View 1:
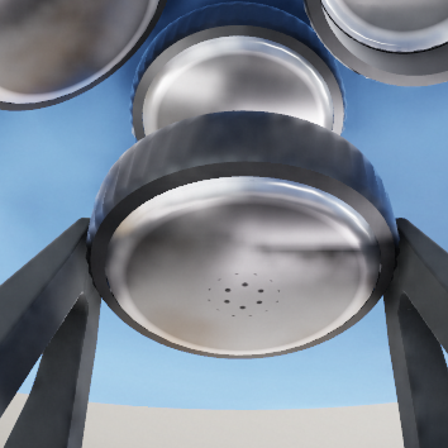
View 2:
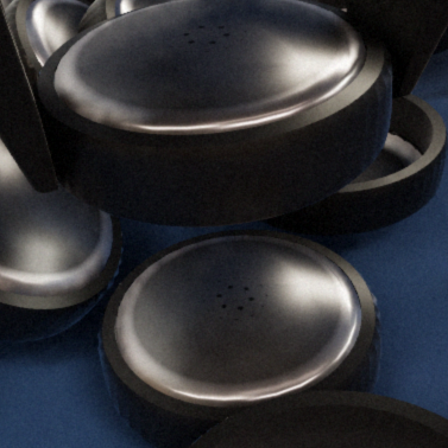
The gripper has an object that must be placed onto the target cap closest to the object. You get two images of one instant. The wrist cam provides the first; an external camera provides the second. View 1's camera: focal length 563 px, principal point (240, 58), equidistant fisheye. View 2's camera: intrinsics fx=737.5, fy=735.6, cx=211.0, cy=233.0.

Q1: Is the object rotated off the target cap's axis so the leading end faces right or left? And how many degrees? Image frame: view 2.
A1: 0°

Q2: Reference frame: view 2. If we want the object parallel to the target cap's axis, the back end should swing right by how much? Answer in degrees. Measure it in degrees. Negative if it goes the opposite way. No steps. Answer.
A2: 0

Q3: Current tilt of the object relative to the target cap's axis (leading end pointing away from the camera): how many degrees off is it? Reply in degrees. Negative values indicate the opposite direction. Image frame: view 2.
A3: 1

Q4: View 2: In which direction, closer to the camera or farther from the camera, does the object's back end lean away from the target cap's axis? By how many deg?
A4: closer, 1°

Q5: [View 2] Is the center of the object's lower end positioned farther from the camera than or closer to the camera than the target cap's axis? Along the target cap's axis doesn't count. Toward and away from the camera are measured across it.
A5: farther
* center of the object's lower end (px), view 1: (242, 230)
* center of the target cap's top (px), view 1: (238, 130)
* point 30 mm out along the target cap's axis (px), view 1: (240, 212)
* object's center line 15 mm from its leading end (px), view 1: (243, 290)
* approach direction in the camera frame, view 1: [-0.01, -0.45, 0.89]
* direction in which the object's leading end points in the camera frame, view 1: [-0.01, -0.46, 0.89]
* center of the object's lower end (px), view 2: (215, 126)
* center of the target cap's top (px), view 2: (234, 297)
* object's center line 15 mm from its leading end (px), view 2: (207, 42)
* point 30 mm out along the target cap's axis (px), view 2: (221, 169)
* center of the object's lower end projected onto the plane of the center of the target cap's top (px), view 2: (233, 290)
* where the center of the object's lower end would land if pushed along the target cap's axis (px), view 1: (239, 124)
